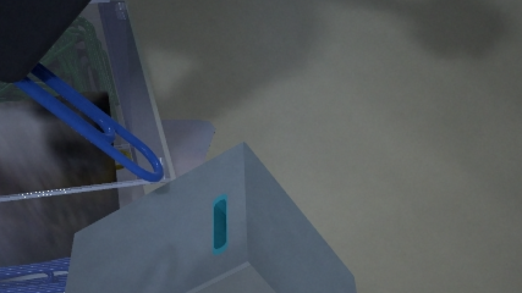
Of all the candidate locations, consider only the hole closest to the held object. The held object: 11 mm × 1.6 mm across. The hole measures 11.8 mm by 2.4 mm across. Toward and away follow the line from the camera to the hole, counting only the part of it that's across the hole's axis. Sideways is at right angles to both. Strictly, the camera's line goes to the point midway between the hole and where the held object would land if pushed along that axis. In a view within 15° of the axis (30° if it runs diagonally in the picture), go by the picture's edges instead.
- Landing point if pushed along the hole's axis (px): (194, 210)
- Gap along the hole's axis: 9 mm
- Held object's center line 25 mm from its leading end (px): (34, 78)

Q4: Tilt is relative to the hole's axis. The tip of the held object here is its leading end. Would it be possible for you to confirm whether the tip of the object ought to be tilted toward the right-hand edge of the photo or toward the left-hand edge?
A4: It ought to be tilted toward the left-hand edge.
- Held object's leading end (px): (162, 176)

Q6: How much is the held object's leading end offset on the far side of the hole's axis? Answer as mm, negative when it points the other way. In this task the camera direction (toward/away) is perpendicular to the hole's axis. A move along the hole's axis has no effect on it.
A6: +8
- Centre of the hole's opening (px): (220, 223)

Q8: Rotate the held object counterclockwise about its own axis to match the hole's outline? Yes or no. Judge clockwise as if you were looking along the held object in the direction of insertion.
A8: No

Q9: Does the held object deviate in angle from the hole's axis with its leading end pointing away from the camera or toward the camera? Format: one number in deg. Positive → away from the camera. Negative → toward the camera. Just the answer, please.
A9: -12

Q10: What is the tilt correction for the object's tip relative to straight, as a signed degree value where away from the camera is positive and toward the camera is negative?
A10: +12°
